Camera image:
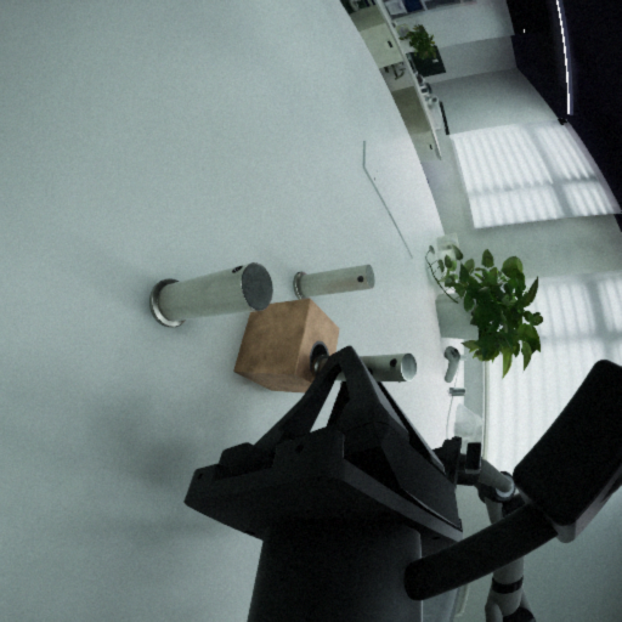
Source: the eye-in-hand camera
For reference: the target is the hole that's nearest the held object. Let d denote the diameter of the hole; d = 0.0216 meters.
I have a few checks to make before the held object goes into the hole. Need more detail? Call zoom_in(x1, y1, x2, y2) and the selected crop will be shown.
zoom_in(280, 270, 460, 450)
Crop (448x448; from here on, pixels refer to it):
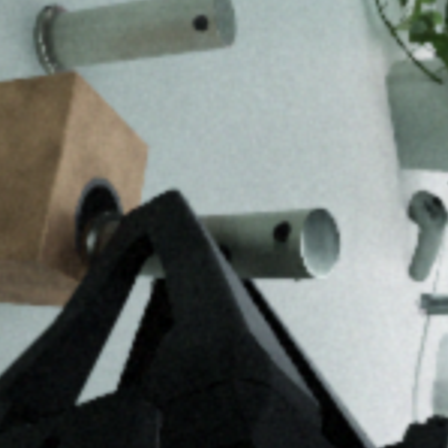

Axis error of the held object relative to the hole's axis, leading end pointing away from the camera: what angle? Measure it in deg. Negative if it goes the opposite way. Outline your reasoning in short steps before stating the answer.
If it were straight, the held object would be seen about 61° from end-on
It's seen about 40° from end-on
Its tail end leans 61 - 40 = 21° nearer to the camera, so its leading end points further from the camera
So: 21

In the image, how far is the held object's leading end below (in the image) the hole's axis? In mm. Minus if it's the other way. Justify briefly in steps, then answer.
Leading end at (107, 248), hole at (100, 227)
Gap along the axis ≈ 3.5 mm
Pushed straight in, it lands at (95, 248)
Its miss has a component of 20.2 px toward the bottom of the picture
Scale that way ≈ 4.02 px/mm
Offset = 20.2 / 4.02 = 5.0 mm
So: 5.0
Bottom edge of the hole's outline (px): (100, 270)
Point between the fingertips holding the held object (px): (174, 224)
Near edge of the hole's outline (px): (78, 227)
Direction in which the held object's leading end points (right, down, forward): [-0.61, 0.15, 0.78]
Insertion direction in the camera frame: [-0.85, 0.09, 0.51]
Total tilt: 21 degrees
